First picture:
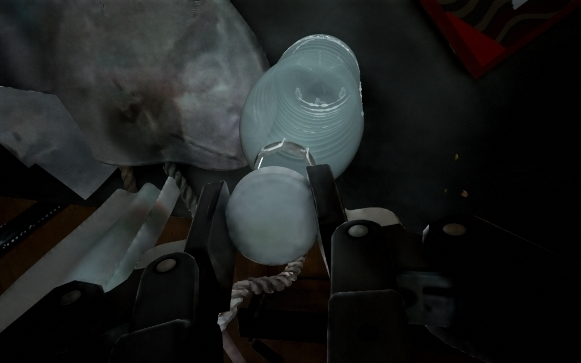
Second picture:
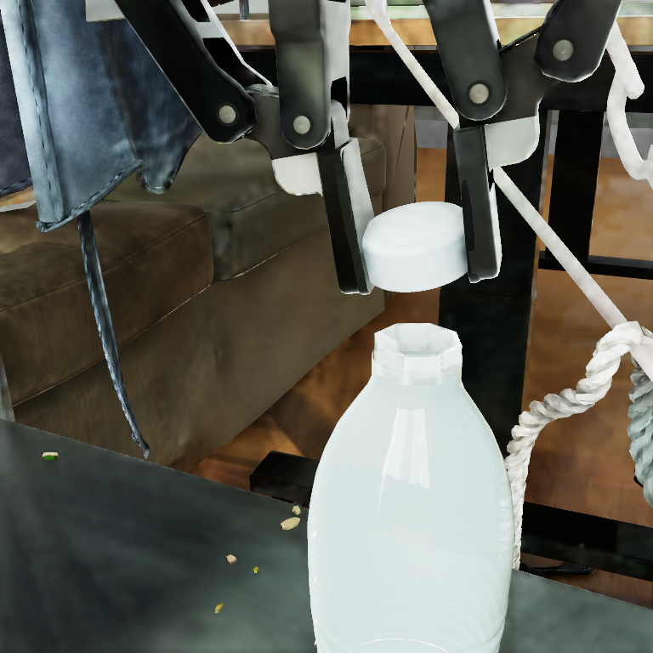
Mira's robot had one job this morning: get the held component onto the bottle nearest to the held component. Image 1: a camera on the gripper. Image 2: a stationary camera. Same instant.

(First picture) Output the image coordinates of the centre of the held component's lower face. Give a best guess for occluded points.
(274,209)
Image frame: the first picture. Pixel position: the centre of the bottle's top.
(283,177)
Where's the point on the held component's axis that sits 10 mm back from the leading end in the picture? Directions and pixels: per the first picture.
(273,220)
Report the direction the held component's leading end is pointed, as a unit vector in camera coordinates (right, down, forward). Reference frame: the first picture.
[0.00, -0.24, 0.97]
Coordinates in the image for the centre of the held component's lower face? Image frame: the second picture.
(420,264)
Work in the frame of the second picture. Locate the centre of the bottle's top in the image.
(417,339)
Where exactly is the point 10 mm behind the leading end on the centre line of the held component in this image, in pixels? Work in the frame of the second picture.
(414,230)
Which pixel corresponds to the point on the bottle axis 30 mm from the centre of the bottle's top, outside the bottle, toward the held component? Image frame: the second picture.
(420,233)
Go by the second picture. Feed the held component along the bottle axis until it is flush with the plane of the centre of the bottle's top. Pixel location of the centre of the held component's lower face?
(418,336)
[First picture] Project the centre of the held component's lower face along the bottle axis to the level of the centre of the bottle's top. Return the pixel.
(283,181)
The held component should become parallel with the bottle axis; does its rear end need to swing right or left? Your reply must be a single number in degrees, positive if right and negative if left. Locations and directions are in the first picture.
-3
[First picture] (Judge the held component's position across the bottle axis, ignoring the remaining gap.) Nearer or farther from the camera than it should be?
farther
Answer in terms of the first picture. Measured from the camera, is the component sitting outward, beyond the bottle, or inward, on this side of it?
Outward
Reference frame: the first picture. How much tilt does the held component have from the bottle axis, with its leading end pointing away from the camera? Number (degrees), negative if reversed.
14
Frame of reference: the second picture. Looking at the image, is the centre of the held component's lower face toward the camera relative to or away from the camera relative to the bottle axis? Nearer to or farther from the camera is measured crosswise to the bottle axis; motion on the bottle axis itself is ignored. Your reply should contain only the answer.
Away
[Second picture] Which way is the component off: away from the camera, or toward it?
away
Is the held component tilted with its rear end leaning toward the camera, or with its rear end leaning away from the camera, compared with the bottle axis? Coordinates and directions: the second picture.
Toward
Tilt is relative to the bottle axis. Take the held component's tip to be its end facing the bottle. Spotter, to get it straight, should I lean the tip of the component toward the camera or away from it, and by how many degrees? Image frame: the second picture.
Toward the camera, 10°
